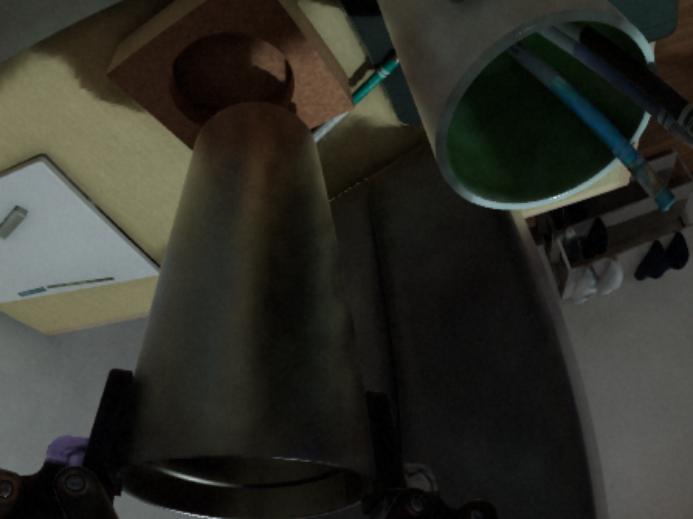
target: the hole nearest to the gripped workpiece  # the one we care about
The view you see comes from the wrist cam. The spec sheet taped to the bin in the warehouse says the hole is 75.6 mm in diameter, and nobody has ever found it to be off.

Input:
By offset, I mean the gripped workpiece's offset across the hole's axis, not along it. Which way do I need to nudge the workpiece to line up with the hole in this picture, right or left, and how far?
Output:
Left, 15.8 mm
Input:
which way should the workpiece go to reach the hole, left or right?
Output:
left
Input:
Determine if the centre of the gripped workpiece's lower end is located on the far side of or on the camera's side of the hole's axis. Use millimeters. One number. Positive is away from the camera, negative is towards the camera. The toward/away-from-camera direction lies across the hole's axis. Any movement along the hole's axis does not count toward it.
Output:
27.6
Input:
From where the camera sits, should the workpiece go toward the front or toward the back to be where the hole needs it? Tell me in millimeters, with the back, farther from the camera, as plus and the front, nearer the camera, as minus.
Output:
-27.6 mm
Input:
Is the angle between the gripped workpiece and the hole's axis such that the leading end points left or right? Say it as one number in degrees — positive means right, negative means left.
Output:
1
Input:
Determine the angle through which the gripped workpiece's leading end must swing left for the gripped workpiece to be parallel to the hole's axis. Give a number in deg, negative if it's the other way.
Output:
1
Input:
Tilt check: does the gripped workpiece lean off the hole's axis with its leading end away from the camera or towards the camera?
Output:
away
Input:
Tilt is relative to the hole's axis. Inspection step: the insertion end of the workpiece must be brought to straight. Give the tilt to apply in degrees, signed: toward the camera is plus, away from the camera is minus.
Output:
13°
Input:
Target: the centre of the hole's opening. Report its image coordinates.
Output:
(231, 86)
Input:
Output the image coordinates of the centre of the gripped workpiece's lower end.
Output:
(255, 155)
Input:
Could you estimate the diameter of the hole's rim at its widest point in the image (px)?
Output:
126 px
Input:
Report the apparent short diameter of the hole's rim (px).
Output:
100 px
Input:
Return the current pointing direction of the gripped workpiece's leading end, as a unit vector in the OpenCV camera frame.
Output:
[0.05, -0.65, 0.76]
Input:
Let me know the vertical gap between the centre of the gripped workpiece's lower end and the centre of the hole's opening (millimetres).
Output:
30.8 mm
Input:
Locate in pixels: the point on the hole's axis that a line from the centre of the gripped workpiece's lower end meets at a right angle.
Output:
(228, 119)
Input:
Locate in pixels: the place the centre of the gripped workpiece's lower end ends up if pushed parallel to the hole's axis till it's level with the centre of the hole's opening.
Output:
(255, 122)
